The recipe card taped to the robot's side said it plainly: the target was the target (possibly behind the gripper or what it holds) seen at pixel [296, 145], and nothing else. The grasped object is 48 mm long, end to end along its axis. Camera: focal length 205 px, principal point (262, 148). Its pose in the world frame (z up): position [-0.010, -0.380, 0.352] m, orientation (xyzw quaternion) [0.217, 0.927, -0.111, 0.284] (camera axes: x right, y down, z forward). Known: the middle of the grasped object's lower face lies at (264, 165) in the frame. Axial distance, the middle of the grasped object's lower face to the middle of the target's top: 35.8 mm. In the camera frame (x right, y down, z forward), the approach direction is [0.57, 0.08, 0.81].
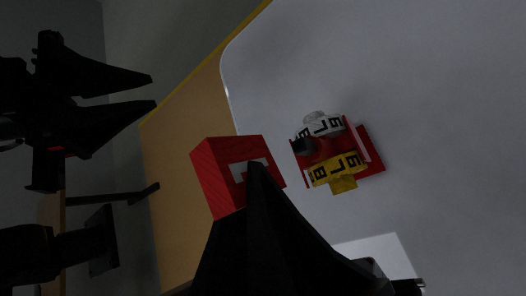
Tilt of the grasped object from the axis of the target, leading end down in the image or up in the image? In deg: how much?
10° up
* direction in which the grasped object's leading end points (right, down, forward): [0.60, -0.08, 0.80]
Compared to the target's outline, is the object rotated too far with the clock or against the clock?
against
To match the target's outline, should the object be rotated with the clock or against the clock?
with
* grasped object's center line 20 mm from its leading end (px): (245, 170)
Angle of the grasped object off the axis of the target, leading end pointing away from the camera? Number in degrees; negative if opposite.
-1
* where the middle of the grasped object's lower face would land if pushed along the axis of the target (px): (288, 166)
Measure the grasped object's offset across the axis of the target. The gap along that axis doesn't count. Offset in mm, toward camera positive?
-5 mm
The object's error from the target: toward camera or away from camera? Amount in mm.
Away from camera, 5 mm.
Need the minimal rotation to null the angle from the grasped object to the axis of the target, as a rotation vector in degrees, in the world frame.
[8, -6, 0]
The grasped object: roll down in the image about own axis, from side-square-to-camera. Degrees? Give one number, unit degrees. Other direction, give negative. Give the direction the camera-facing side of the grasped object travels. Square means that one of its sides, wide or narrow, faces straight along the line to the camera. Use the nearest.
-14
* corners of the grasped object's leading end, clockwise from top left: (244, 147), (261, 134), (287, 186), (267, 196)
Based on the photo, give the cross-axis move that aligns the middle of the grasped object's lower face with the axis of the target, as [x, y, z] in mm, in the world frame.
[-14.4, -12.5, 0.0]
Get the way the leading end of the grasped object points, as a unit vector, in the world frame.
[-0.10, -0.13, -0.99]
